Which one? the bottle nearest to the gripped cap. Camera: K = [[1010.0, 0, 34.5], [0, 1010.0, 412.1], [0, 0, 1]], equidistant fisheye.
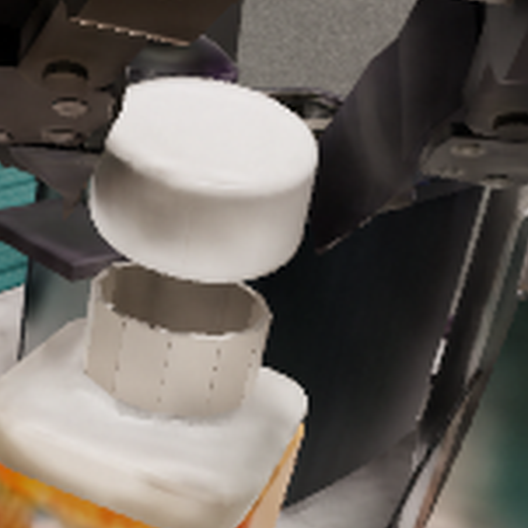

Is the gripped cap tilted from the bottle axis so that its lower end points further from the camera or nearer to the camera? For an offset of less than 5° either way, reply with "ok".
Further
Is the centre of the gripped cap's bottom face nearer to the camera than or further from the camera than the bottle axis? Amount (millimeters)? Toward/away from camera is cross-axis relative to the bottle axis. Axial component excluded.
0 mm
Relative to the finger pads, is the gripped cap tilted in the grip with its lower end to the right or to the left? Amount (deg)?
0°
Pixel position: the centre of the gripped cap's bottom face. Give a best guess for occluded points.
[195, 218]
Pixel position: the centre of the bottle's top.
[181, 296]
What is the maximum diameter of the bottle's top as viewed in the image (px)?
181 px
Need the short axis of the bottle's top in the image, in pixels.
73 px
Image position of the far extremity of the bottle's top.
[187, 263]
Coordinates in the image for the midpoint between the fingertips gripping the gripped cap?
[196, 186]
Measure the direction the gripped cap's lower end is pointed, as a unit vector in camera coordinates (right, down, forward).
[-0.05, 0.69, 0.72]
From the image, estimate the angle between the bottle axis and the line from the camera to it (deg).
66°
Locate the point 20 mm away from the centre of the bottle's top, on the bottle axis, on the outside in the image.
[198, 204]
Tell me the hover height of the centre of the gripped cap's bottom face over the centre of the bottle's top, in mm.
17 mm
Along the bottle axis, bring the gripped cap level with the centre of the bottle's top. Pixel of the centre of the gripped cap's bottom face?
[181, 296]
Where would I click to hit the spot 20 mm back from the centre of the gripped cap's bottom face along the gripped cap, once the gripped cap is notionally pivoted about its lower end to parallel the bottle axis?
[212, 120]
